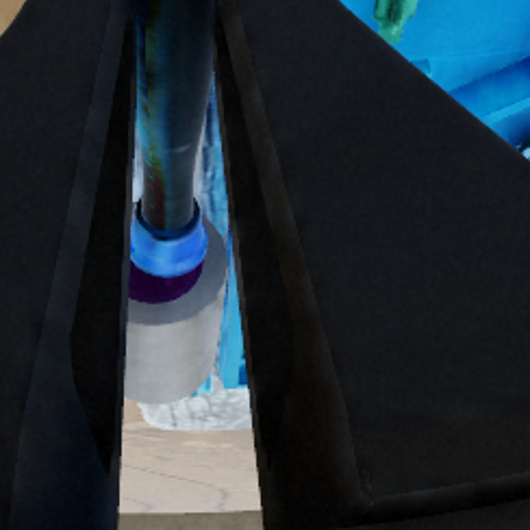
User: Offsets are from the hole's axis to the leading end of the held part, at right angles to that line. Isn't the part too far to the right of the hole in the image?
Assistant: Yes
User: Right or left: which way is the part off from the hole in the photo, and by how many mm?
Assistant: Right, 2.1 mm
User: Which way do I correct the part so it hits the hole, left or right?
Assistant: left
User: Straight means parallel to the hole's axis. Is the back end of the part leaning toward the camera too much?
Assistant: No
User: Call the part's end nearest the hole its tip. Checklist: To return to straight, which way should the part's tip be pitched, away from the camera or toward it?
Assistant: The tip should be pitched 4.8° away from the camera.
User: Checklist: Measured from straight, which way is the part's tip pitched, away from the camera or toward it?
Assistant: The tip is pitched 4.8° toward the camera.
